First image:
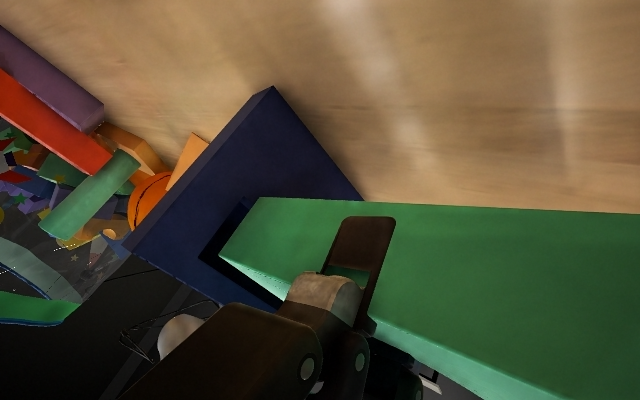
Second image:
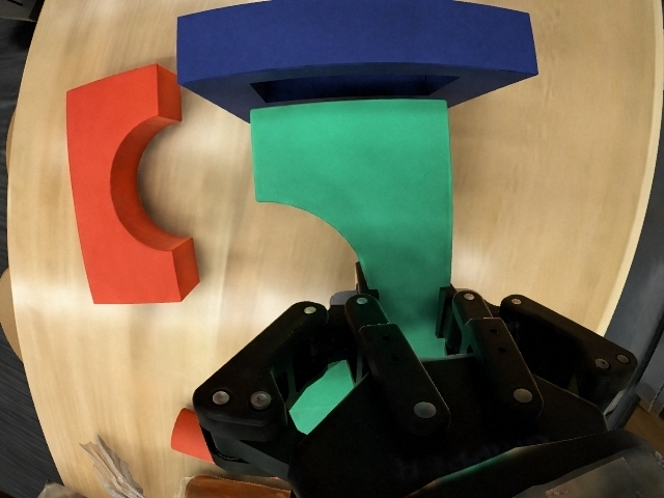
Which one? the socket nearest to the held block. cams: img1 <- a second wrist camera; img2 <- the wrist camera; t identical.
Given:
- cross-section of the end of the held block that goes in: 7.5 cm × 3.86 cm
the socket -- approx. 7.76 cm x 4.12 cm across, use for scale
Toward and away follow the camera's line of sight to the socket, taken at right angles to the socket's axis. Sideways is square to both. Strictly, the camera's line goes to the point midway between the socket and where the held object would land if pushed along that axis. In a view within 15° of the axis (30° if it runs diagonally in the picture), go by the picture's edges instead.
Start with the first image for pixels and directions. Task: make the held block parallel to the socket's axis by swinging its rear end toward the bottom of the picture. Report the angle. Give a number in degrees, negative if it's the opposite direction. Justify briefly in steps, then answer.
Leading end at [283, 260]
50 mm back along its center line: [343, 278]
If it were straight, that would be at [343, 278]
The difference has a component of 0.3 px toward the bottom of the picture
At about 2.15 px/mm, that's 0.3 / 2.15 = 0.1 mm
Its rear end leans asin(0.1 / 50) = 0° that way
=> 0
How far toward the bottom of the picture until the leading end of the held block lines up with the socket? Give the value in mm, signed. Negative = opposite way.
3.3
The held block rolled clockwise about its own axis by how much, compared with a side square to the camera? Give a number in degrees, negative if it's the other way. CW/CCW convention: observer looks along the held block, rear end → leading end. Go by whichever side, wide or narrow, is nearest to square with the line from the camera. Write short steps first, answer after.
Across its leading end, its midline runs from [265, 288] to [299, 233]
Square to the camera, that would run from [273, 292] to [292, 229]
So it's rolled about 18° clockwise
=> 18
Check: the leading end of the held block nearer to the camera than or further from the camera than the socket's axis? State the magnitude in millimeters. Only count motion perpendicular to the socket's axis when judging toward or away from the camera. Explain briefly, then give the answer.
The first image: leading end at [283, 260], socket at [268, 261]
The second image: leading end at [346, 107], socket at [353, 87]
Let g be the gap along the axis, d the offset away from the first image's camera, and s the offset downward in the first image
s ≈ -3.3 mm
In the first image it looks 7.7 mm out along the axis: 0.57 g + 0.82 d + 0.01 s = 7.7
In the second image it looks 8.4 mm out along the axis: 0.98 g + 0.04 d - 0.21 s = 8.4
Solving: g = 7.7 mm, d = 4.1 mm
=> 4.1 mm further
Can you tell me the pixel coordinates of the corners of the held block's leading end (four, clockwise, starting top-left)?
[258, 196], [331, 264], [304, 315], [216, 254]
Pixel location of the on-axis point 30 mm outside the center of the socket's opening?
[299, 271]
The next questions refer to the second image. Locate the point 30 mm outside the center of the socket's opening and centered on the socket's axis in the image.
[358, 158]
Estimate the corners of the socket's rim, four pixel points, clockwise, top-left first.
[248, 83], [461, 76], [428, 95], [266, 103]
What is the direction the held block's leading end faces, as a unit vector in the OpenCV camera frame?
[-0.07, -0.97, -0.24]
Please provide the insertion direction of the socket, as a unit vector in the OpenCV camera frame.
[-0.07, -0.97, -0.24]
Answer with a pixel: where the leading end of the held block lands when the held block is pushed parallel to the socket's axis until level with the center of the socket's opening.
[345, 89]
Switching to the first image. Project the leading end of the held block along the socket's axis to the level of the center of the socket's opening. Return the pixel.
[275, 258]
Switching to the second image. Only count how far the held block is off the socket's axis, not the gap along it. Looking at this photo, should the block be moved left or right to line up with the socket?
It should be moved right.
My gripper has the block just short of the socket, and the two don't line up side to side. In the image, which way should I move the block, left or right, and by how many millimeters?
Right, 3.4 mm
